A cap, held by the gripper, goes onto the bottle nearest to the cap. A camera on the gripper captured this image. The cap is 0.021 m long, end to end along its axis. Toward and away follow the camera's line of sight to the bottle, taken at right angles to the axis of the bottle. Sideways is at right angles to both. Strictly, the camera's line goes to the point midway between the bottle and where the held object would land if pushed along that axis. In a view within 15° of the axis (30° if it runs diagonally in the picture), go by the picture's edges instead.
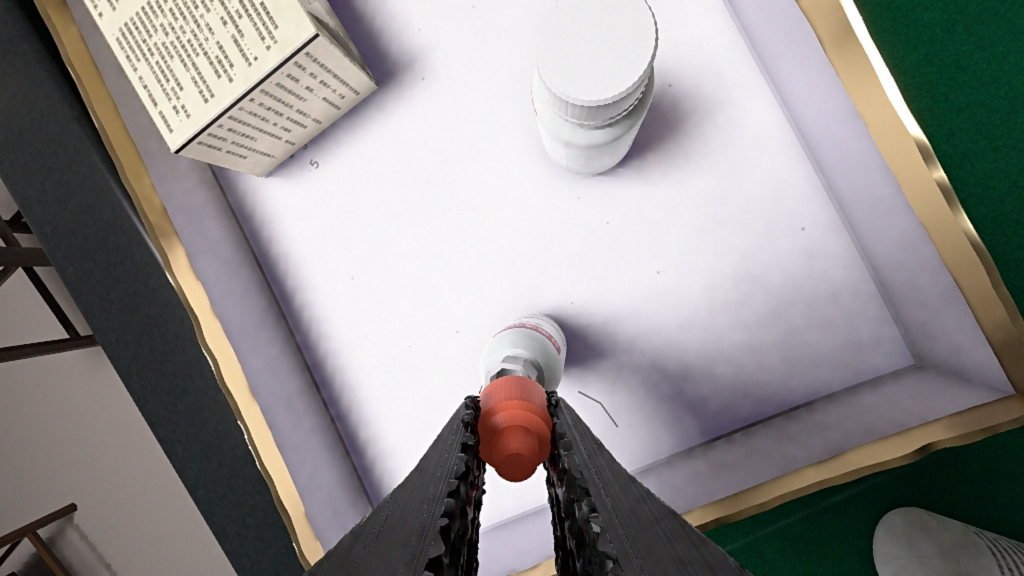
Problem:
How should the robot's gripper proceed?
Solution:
Tilt the cap's rear end 13° to the left and 4° nearer to the camera, pivoting on its leading end. Shift the cap 3.5 mm to the left and 1.0 mm nearer to the camera. Then slide it straight on.
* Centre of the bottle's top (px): (508, 388)
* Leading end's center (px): (513, 410)
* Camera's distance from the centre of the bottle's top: 10.8 cm
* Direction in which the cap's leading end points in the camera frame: [-0.02, -0.22, 0.98]
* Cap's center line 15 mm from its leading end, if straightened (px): (502, 437)
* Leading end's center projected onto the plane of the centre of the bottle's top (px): (518, 398)
